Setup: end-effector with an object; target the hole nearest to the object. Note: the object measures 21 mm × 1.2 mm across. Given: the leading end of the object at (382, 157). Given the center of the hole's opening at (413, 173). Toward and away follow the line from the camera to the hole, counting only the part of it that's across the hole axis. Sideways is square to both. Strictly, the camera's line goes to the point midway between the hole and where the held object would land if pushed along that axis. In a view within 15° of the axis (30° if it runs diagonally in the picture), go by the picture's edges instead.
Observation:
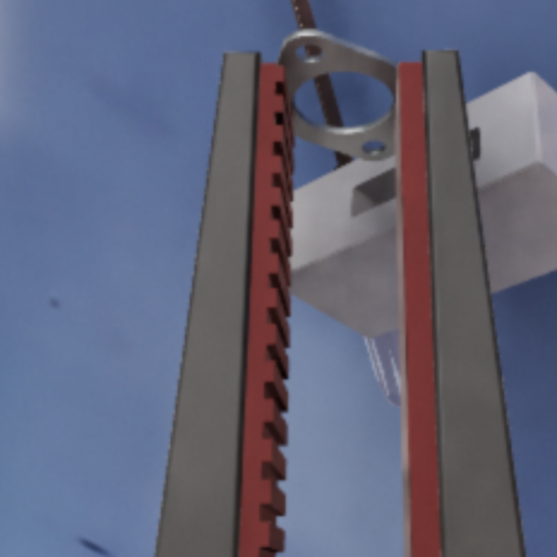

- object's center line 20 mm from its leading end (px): (329, 80)
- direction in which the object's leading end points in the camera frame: [0.38, 0.57, 0.73]
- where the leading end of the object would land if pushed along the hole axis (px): (416, 182)
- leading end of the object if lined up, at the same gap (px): (379, 148)

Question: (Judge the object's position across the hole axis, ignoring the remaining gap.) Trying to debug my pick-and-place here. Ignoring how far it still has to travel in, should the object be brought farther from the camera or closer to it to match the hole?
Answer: Farther

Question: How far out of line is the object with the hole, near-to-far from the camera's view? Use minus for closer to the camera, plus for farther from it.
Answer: -2 mm

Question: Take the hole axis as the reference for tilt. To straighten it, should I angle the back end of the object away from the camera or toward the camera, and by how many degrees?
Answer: Away from the camera, 16 degrees

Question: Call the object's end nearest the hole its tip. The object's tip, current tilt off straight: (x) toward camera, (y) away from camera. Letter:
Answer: y

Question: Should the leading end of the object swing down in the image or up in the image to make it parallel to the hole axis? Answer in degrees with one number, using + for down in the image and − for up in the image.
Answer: -12

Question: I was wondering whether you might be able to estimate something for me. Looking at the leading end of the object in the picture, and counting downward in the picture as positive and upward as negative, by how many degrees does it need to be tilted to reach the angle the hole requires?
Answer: -12°

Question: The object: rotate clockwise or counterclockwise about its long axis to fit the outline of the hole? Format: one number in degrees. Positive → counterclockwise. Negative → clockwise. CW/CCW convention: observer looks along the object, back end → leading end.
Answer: -1
